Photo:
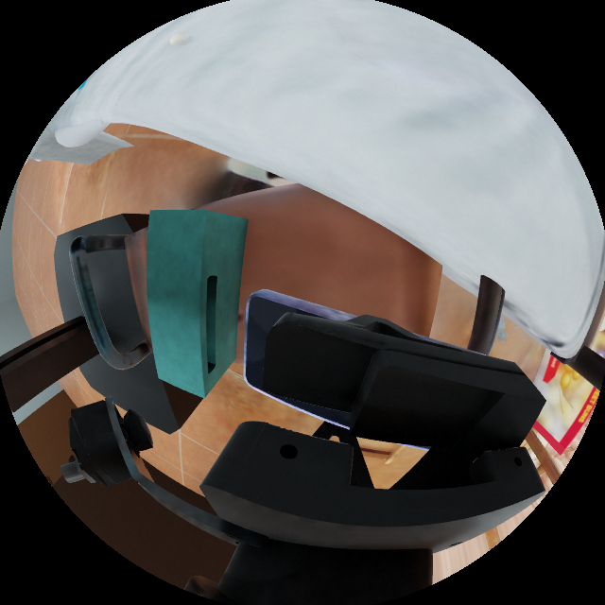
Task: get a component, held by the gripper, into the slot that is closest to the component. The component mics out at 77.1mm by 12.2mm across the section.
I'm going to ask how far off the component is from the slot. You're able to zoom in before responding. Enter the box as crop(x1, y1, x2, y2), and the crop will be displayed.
crop(150, 240, 330, 420)
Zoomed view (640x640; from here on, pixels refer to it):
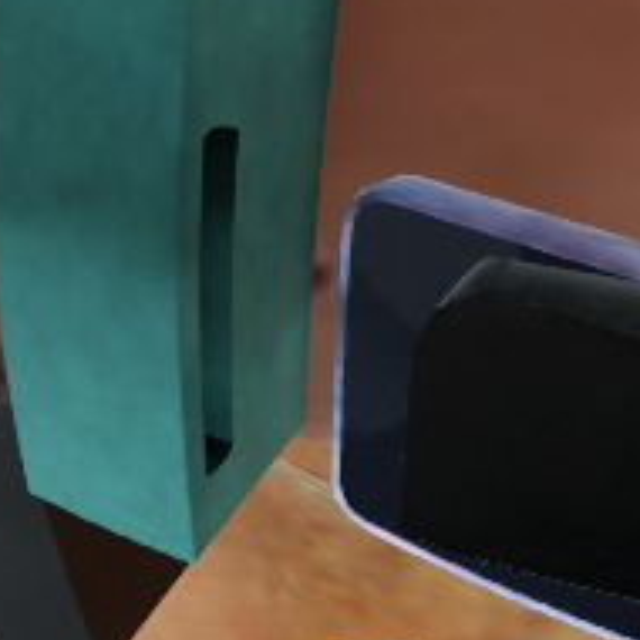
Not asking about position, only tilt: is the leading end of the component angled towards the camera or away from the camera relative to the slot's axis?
Away
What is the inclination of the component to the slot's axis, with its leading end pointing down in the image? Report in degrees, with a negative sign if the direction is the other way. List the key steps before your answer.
Leading end at (348, 353)
10 mm back along its center line: (390, 371)
If it were straight, that would be at (396, 365)
The difference has a component of 7.1 px down in the image
At about 5.13 px/mm, that's 7.1 / 5.13 = 1.4 mm
Its rear end leans asin(1.4 / 10) = 8° that way, so its leading end points up in the image
So: -8
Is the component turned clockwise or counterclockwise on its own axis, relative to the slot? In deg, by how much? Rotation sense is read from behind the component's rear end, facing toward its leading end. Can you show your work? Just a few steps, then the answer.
Across its leading end, its midline runs from (343, 482) to (359, 193)
Matched to the slot, that would run from (340, 485) to (363, 191)
So it's rolled about 2° counterclockwise
So: 2° counterclockwise
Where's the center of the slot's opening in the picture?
(216, 313)
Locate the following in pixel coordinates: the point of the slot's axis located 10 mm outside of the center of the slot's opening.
(258, 325)
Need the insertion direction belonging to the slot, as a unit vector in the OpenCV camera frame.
[-0.98, -0.20, 0.08]
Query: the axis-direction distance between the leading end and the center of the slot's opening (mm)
29.2
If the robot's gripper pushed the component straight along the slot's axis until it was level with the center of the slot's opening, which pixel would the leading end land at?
(221, 319)
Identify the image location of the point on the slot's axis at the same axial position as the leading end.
(345, 348)
